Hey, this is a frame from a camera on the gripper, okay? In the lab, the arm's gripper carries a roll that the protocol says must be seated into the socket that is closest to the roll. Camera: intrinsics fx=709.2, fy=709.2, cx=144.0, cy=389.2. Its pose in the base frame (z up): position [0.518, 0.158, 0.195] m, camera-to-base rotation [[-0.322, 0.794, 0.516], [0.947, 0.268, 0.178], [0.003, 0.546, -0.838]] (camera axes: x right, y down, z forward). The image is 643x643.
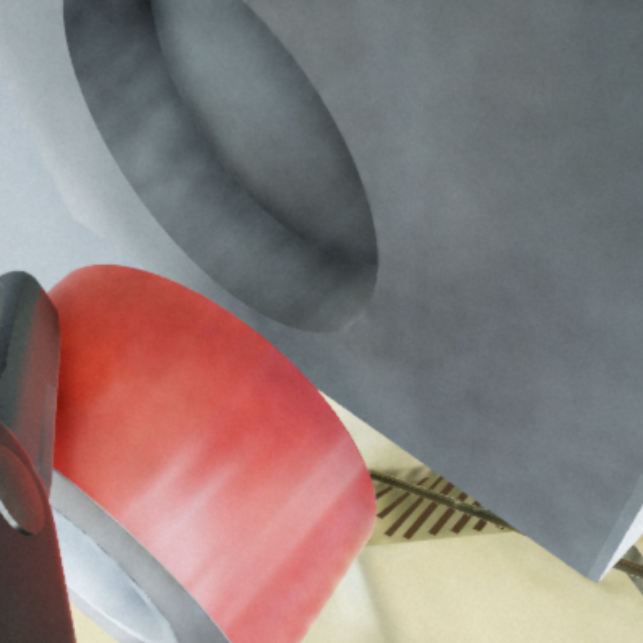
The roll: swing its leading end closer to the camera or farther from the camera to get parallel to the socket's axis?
closer
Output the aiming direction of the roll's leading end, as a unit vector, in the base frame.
[-0.51, 0.49, -0.71]
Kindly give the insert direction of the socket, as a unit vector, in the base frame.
[-0.66, 0.56, -0.50]
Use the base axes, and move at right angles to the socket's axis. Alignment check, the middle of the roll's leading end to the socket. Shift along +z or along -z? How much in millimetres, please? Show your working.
Move down in the image ≈ -24.4 mm, along [0.42, 0.83, 0.38]
Move farther from the camera ≈ -9.8 mm, along [0.62, 0.04, -0.78]
z: -24.4 × 0.38 + -9.8 × -0.78 = -1.6 mm
=> -z, 1.6 mm
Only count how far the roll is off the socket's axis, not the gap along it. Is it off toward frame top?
No
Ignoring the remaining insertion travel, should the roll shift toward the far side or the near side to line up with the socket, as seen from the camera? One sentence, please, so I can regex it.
It should shift toward the near side.
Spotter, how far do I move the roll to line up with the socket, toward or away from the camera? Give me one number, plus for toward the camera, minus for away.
+9.8 mm
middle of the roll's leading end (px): (197, 422)
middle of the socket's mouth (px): (204, 164)
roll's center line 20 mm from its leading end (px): (99, 535)
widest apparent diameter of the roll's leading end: 402 px
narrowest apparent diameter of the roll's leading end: 177 px
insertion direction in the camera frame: [0.74, -0.65, 0.18]
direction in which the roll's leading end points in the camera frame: [0.62, -0.66, 0.41]
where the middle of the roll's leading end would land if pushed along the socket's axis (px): (301, 329)
